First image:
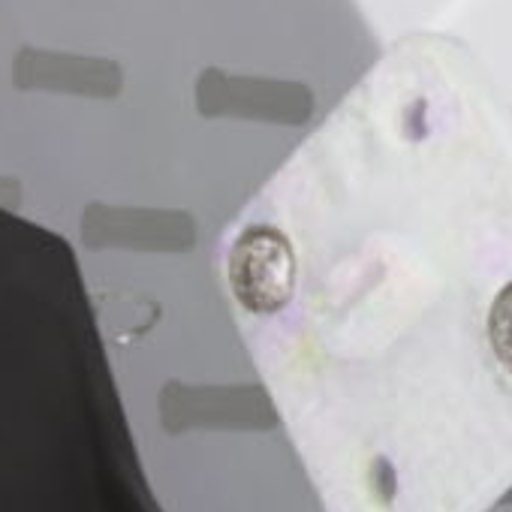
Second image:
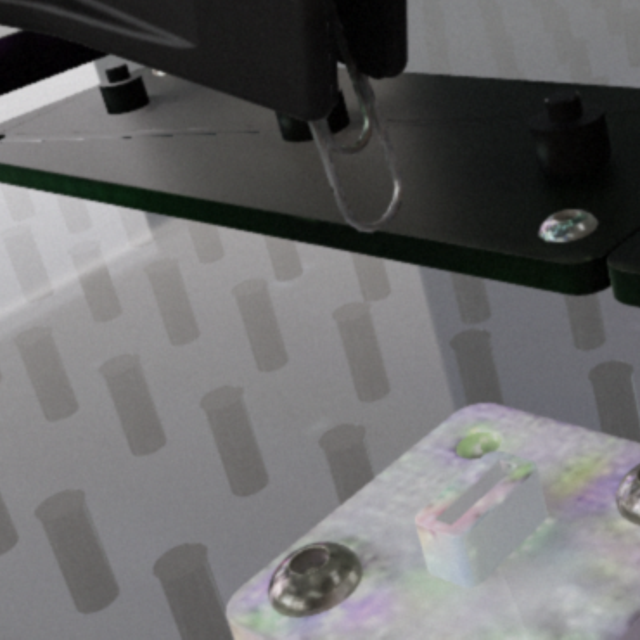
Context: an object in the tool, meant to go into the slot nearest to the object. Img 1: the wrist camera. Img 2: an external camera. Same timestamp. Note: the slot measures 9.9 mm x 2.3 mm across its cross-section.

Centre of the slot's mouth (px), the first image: (351, 294)
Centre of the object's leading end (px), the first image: (154, 322)
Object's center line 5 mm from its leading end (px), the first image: (115, 321)
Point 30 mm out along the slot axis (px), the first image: (126, 282)
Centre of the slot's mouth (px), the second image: (476, 490)
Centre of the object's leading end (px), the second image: (384, 227)
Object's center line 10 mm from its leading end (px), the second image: (349, 130)
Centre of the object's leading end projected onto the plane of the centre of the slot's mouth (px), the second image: (449, 480)
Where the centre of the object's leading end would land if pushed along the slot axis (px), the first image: (368, 329)
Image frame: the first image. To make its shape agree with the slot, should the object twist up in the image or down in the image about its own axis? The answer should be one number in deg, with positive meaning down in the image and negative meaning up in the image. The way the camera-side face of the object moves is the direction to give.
0
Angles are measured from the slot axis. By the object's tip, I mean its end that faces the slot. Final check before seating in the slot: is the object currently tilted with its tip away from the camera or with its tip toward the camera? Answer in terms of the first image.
It is tilted with its tip 5° away from the camera.
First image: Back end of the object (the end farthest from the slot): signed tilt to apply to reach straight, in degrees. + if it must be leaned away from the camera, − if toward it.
5°
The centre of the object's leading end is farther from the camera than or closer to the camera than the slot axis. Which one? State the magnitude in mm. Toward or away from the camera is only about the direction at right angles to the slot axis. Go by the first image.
Closer, 2.2 mm
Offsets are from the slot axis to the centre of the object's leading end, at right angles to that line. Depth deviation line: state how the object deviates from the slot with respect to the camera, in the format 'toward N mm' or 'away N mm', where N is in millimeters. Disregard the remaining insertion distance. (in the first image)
toward 2.2 mm
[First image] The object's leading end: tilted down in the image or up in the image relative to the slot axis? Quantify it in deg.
0°
